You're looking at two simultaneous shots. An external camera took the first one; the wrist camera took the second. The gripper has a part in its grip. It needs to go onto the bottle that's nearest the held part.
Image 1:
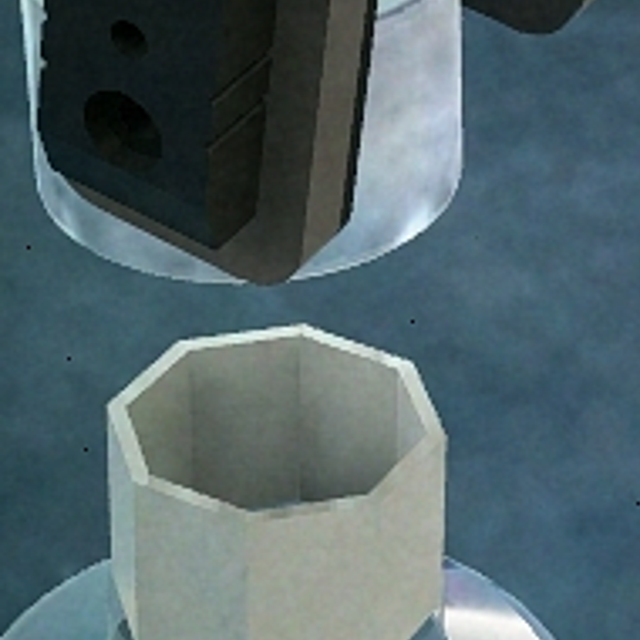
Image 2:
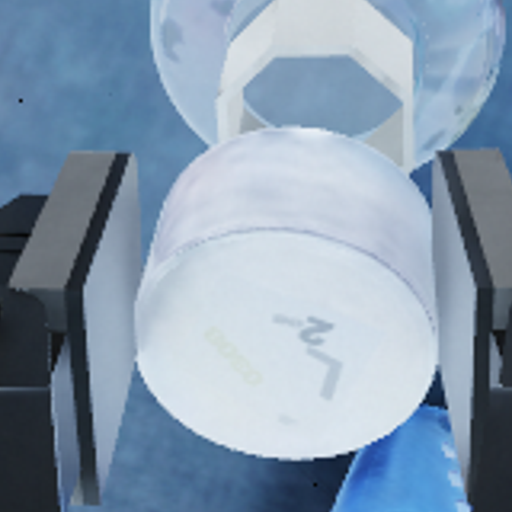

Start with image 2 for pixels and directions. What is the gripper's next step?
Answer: Swing the part's back end 4° to the near side, pivoting on its leading end. Shift the part 3.3 mm to the near side. Then slide it straight on.
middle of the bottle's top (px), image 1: (278, 417)
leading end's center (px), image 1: (251, 183)
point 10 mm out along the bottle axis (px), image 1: (278, 317)
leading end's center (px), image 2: (298, 240)
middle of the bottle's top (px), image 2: (314, 135)
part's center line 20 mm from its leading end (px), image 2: (283, 347)
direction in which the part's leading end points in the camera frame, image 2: [0.06, -0.37, 0.93]
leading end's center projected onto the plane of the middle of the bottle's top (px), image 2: (307, 156)
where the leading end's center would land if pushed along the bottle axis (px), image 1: (251, 399)
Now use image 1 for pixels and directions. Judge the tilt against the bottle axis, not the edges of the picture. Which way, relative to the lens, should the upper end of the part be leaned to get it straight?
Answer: Toward the lens
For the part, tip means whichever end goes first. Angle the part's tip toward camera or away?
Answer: away
